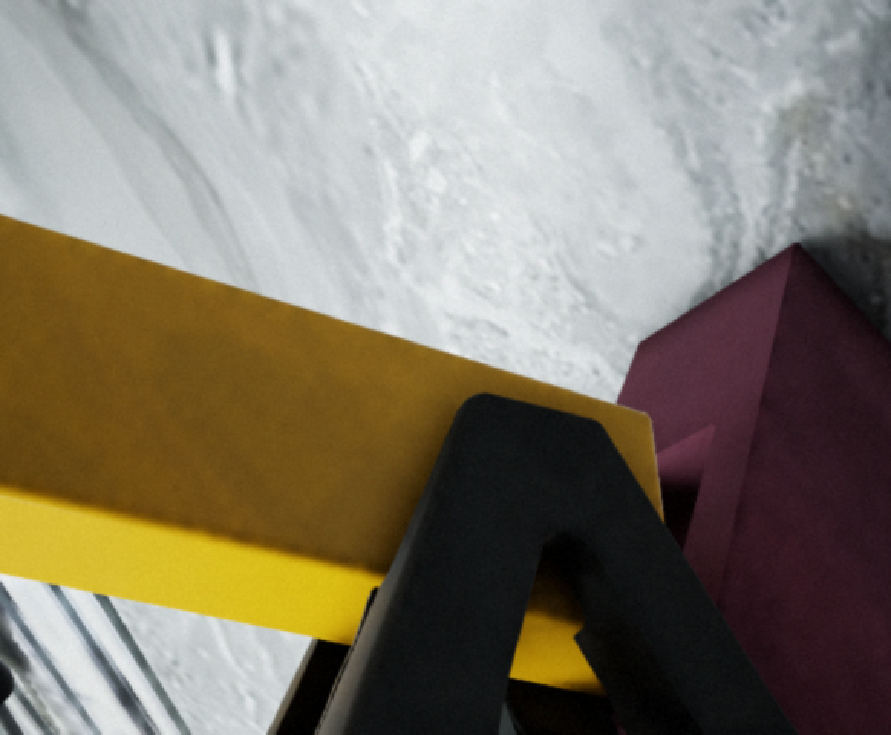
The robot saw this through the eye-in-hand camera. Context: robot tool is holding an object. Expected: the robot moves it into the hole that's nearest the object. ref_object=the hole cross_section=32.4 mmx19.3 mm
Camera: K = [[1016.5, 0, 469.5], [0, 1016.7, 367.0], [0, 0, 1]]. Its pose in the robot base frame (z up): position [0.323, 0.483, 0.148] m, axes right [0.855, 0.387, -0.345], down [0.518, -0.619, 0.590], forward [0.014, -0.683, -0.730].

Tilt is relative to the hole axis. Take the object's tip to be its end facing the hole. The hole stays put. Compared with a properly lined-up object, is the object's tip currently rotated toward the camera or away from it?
The tip is rotated 7.8° away from the camera.
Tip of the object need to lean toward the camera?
Yes
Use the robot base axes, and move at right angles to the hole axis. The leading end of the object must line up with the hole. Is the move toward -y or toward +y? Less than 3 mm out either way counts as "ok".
-y
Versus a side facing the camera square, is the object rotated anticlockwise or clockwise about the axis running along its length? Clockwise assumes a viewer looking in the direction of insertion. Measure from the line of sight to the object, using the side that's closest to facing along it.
anticlockwise
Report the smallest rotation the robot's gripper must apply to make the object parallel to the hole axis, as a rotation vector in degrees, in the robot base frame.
[-6, -22, -14]
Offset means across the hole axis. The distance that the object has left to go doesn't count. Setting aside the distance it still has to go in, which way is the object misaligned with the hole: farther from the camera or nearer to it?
Nearer
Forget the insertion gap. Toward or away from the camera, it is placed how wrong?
Too much toward the camera
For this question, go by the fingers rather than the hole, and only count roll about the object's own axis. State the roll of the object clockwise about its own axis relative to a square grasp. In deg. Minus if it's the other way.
-1.9
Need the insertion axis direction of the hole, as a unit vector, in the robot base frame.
[0.96, -0.28, 0.00]
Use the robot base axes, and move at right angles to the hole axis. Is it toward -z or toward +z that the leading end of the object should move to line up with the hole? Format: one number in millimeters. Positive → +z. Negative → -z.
-16.5
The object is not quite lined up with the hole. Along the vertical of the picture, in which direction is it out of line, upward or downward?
Downward
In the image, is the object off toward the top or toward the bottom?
Bottom
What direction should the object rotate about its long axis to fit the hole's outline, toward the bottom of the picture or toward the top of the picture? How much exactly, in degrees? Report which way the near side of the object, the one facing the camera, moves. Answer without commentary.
down, 1.4 deg
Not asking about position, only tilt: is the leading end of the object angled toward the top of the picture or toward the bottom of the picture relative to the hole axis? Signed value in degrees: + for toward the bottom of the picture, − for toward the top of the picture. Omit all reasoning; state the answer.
-25.1
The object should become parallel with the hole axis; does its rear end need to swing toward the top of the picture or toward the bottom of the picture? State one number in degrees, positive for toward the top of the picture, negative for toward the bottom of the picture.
+25.1
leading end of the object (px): (631, 551)
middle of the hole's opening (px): (638, 531)
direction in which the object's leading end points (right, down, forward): [0.91, 0.28, 0.31]
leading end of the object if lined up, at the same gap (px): (592, 488)
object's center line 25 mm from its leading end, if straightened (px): (465, 395)
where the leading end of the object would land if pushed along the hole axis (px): (684, 600)
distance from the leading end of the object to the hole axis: 20.4 mm
